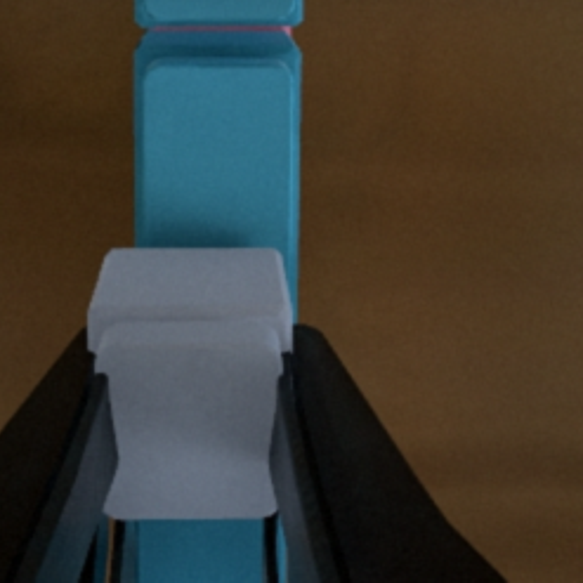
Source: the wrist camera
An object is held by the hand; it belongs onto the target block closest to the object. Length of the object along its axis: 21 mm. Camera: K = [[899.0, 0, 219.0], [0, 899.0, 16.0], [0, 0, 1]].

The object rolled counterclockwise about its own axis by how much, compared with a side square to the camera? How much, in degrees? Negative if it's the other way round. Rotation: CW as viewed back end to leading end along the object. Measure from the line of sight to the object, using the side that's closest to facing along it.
3.2
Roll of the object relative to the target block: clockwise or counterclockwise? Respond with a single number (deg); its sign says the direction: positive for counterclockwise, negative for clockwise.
0.5
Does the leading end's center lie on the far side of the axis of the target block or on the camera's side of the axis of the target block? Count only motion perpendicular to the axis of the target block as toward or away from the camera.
Far side
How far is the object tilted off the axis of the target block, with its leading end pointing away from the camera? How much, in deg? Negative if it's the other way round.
-0.1
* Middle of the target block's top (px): x=217, y=223
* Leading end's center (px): x=194, y=330
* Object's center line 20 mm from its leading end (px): x=189, y=430
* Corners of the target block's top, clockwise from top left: x=140, y=63, x=295, y=63, x=290, y=377, x=142, y=377
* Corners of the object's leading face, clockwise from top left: x=105, y=247, x=281, y=246, x=280, y=412, x=109, y=413
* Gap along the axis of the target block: 1.8 mm
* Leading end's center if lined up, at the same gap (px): x=217, y=229
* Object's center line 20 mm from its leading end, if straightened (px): x=191, y=429
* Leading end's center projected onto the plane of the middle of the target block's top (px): x=194, y=323
